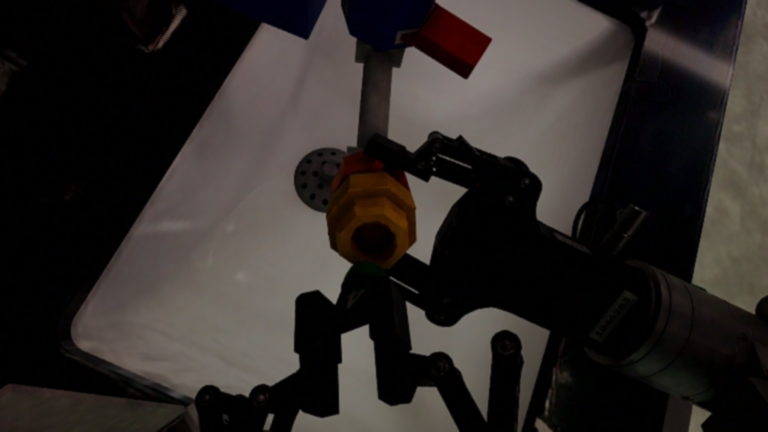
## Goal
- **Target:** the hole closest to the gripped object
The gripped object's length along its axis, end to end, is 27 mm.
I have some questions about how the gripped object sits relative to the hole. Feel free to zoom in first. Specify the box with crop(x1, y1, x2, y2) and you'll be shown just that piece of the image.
crop(270, 170, 460, 360)
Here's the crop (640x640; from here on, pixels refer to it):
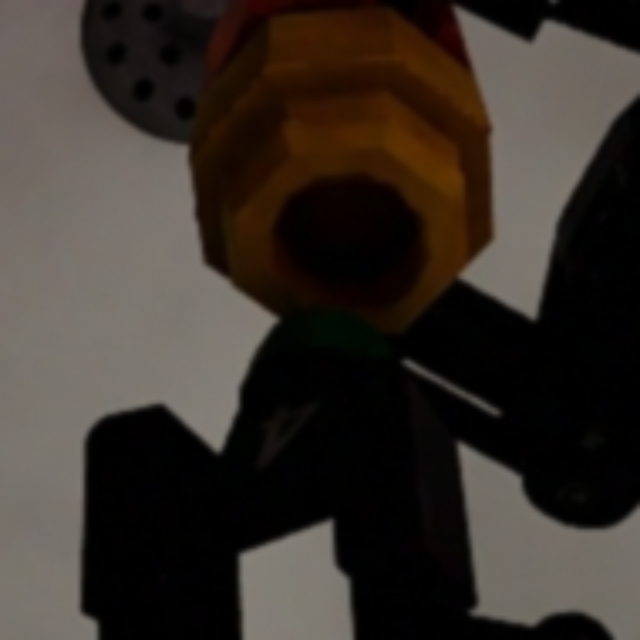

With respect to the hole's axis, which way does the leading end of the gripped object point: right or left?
right

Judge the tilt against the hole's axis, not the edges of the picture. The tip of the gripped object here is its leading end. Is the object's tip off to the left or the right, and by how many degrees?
The right, 8.6°

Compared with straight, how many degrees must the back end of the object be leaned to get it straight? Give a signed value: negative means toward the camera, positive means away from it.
+6.7°

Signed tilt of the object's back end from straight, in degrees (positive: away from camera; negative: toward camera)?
-6.7°

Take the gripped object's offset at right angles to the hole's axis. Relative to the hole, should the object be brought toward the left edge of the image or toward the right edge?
It should be brought toward the right edge.

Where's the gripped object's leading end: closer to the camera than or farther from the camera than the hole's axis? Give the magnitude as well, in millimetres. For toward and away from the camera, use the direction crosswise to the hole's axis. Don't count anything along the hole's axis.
10 mm farther
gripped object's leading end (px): (329, 366)
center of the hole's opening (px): (346, 247)
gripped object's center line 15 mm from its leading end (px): (308, 435)
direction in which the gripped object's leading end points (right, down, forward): [0.11, -0.33, 0.94]
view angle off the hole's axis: 29.5°
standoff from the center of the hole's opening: 9 mm
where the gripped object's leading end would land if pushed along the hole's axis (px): (328, 320)
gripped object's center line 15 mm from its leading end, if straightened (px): (331, 449)
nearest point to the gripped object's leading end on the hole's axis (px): (348, 290)
